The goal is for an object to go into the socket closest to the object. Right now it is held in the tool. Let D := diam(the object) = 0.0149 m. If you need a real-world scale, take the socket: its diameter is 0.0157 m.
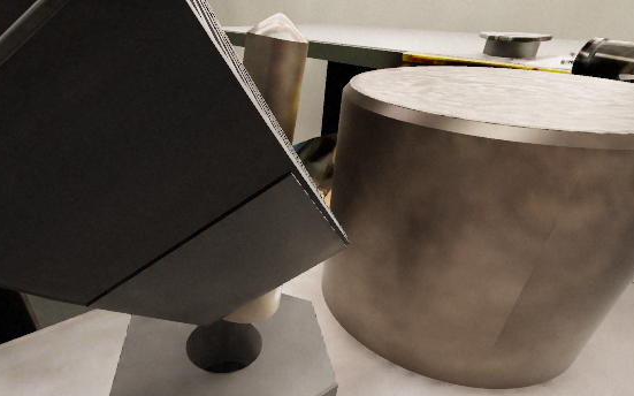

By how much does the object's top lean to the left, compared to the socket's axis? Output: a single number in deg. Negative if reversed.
-8
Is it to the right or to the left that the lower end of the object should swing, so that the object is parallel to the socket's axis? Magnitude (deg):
right, 8°
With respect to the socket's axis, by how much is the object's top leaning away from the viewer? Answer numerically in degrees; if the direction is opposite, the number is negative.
1
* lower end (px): (239, 296)
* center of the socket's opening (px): (224, 343)
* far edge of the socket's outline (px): (223, 317)
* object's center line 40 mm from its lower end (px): (275, 52)
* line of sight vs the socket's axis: 45°
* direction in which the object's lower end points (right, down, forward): [-0.15, 0.82, 0.56]
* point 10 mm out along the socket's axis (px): (221, 306)
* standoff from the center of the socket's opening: 12.7 mm
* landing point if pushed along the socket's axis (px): (241, 344)
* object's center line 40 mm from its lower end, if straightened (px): (230, 48)
